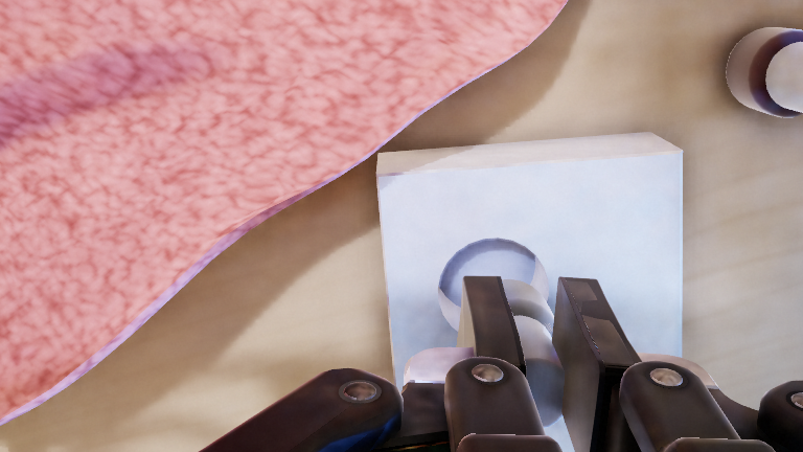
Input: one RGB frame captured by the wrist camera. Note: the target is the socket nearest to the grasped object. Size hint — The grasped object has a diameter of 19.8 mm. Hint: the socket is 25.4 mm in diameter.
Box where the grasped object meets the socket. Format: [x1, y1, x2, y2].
[390, 212, 630, 452]
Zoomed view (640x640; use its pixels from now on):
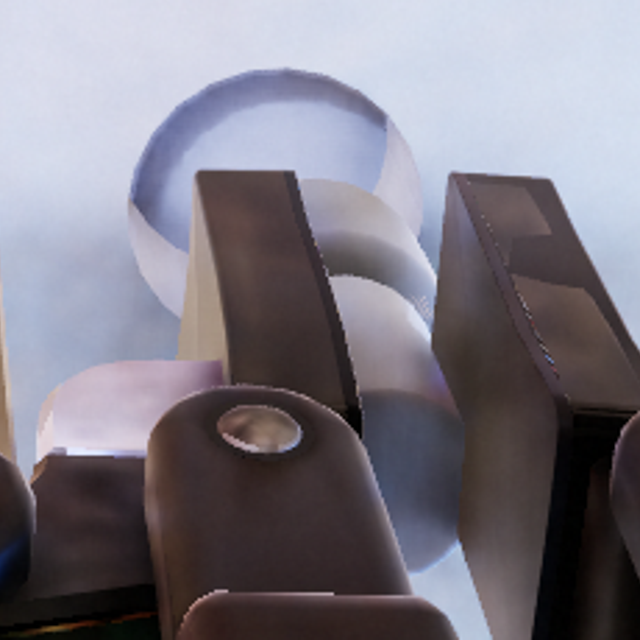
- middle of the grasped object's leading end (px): [308, 284]
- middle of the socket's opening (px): [275, 210]
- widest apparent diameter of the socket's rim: 298 px
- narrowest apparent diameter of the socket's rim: 279 px
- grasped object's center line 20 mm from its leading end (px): [339, 371]
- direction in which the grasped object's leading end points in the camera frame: [-0.01, -0.23, 0.97]
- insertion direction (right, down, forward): [-0.01, -0.26, 0.97]
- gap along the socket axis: 2 mm
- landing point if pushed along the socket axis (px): [305, 276]
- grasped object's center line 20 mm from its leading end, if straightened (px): [339, 377]
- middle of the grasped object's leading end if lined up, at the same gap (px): [277, 218]

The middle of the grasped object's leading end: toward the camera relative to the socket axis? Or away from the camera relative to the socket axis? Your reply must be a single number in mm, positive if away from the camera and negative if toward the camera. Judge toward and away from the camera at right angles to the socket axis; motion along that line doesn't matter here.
7

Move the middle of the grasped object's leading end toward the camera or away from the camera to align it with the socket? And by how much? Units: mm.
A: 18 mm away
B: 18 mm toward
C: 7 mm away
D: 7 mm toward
D

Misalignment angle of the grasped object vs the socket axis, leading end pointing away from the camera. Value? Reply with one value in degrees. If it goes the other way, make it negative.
1

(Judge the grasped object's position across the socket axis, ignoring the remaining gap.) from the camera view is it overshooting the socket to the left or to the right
to the right
